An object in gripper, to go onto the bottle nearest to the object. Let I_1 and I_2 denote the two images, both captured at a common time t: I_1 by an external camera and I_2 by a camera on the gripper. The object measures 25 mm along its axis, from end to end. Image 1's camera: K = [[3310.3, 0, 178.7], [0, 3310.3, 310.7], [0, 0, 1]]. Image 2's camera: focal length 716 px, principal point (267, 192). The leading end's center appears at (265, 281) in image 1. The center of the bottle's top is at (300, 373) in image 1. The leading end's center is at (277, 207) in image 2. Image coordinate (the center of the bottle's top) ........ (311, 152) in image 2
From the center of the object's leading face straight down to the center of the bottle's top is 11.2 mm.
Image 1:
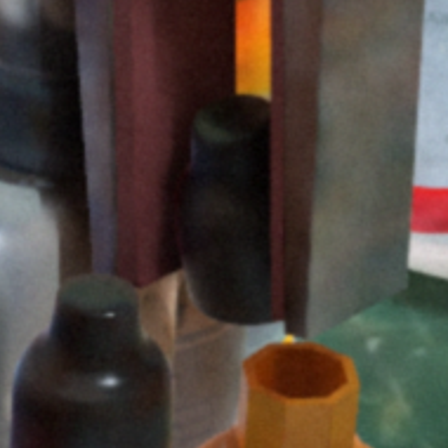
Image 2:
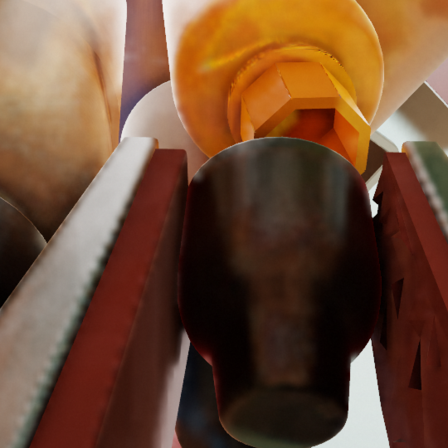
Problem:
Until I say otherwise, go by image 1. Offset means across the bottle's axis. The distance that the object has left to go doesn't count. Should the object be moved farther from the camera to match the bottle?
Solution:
No
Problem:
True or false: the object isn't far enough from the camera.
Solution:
False
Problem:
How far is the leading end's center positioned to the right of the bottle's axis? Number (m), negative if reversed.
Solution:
-0.005
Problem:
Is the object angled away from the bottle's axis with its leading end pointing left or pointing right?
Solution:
right
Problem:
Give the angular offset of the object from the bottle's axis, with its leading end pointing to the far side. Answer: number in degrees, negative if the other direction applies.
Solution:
4
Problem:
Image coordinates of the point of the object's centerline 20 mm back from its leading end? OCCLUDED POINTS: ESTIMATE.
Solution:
(238, 147)
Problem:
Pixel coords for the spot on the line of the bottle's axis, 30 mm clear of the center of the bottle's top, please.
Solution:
(318, 164)
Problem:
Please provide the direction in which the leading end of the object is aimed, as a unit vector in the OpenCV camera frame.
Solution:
[0.18, 0.80, 0.57]
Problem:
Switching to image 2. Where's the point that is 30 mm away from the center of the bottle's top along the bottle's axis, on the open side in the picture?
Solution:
(387, 320)
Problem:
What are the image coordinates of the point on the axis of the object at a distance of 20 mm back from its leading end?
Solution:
(279, 370)
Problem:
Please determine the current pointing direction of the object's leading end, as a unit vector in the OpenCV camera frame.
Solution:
[0.00, -0.67, 0.75]
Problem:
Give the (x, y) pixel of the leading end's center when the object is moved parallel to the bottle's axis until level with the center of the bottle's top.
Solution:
(260, 157)
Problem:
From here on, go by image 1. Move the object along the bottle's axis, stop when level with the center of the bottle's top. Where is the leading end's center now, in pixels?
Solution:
(259, 356)
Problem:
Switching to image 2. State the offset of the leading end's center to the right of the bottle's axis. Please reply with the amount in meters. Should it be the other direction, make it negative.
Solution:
-0.006
